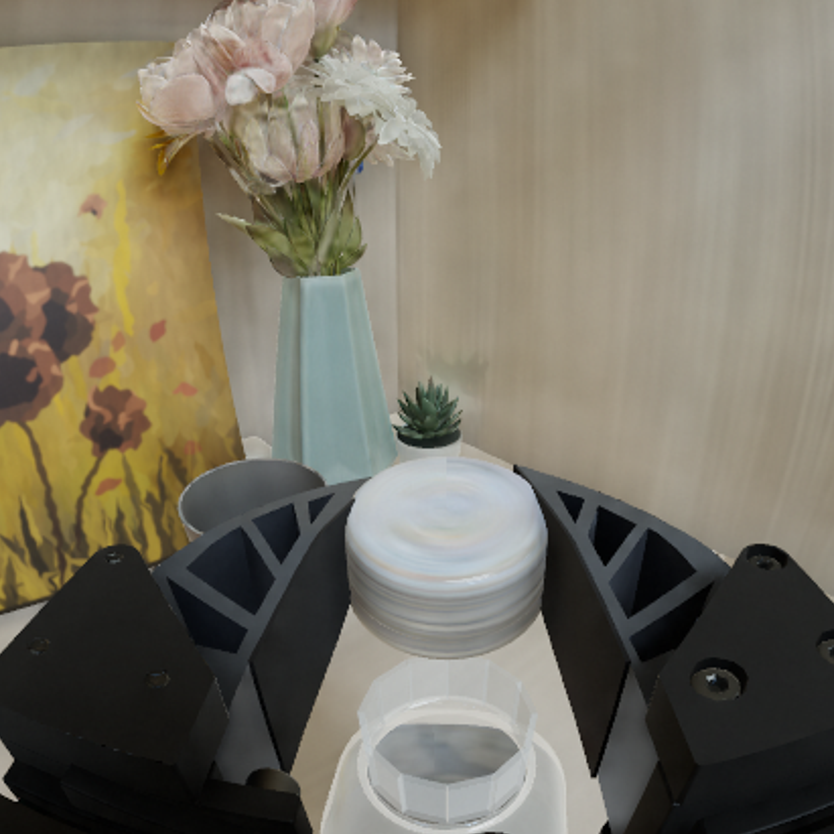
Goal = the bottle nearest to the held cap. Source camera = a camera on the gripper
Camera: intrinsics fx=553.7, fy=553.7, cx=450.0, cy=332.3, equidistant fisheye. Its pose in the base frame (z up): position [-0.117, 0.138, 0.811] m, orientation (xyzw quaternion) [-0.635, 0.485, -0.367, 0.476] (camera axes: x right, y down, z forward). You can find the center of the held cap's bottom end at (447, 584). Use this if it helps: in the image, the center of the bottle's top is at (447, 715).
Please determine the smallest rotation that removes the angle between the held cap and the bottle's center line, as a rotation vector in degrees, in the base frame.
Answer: [-1, 4, 0]
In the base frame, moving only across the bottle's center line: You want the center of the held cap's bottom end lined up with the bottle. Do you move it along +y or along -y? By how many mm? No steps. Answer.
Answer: -y, 6.0 mm
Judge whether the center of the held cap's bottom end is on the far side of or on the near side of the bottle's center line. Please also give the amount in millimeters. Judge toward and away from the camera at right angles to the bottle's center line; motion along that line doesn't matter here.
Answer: Far side, 22.4 mm
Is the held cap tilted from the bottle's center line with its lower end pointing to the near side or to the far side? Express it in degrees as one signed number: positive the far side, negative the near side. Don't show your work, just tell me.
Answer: 5
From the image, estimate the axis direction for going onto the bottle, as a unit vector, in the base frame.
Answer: [0.00, 0.00, -1.00]
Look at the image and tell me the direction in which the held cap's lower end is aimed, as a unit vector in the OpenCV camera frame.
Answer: [0.00, 0.94, 0.35]
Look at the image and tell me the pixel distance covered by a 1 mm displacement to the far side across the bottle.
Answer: 3.9
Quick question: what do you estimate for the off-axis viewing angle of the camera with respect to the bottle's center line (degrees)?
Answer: 34°
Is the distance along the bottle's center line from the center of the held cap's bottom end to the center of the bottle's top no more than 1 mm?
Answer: No
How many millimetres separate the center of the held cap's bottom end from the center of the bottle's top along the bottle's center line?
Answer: 17.1 mm
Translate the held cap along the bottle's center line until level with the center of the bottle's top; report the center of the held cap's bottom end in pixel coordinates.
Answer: (446, 637)
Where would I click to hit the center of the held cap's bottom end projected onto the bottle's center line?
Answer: (447, 664)
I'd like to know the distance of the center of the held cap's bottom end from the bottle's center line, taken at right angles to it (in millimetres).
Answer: 22.4 mm
